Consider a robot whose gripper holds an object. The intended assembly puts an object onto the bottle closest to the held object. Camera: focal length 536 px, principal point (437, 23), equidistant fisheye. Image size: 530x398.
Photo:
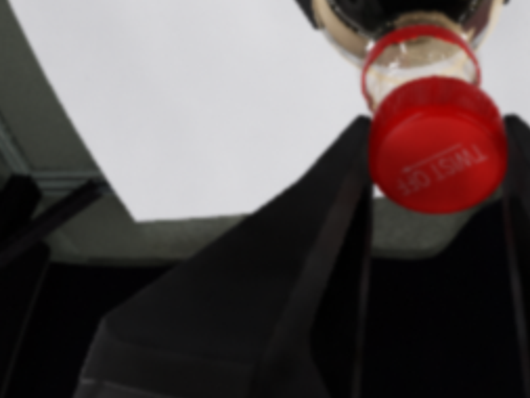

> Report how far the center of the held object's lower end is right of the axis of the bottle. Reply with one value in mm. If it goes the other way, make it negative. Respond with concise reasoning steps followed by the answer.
Leading end at (437, 132), bottle at (426, 114)
Gap along the axis ≈ 6.6 mm
Pushed straight on, it lands at (434, 113)
Its miss has a component of 8.0 px right
Scale that way ≈ 4.3 px/mm
Offset = 8.0 / 4.3 = 1.9 mm
Answer: +1.9

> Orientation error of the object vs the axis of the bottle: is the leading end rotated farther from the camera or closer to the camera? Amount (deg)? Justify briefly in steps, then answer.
If it were straight, the object would be seen about 42° from end-on
It's seen about 35° from end-on
Its rear end leans 42 - 35 = 7° closer to the camera, so its leading end points farther from the camera
Answer: farther, 7°

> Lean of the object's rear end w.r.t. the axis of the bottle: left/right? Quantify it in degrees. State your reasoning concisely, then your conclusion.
Leading end at (437, 132)
10 mm back along its center line: (437, 160)
If it were straight, that would be at (442, 163)
The difference has a component of 4.1 px left
At about 4.81 px/mm, that's 4.1 / 4.81 = 0.9 mm
Its rear end leans asin(0.9 / 10) = 5° that way, so its leading end points right
Answer: left, 5°

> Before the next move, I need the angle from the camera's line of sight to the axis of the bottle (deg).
40°

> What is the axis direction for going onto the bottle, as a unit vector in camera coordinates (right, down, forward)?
[-0.11, -0.50, 0.86]

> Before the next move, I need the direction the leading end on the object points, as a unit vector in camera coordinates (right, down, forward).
[-0.02, -0.40, 0.92]
